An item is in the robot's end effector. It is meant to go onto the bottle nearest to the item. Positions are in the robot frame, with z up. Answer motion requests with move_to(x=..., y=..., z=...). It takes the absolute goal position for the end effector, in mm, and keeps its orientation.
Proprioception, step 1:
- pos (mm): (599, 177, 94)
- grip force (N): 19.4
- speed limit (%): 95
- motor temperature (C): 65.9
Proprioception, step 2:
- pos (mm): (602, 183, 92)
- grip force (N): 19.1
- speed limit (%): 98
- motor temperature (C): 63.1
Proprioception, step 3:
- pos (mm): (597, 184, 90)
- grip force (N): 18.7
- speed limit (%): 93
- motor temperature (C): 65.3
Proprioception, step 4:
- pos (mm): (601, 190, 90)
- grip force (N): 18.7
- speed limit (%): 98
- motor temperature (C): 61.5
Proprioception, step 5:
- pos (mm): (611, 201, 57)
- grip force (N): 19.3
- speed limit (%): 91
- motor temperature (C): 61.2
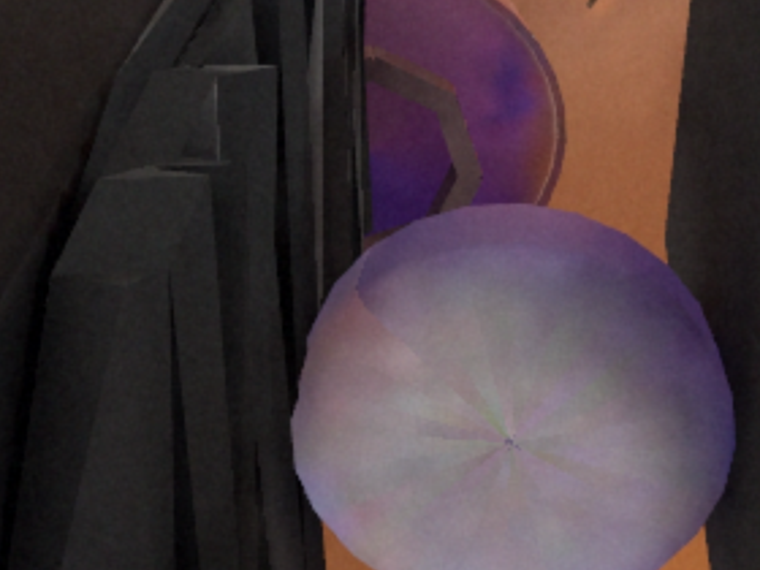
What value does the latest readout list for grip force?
19.3 N

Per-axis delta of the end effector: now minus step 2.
(9, 18, -35)

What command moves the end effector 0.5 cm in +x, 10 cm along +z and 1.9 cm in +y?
move_to(x=616, y=220, z=157)
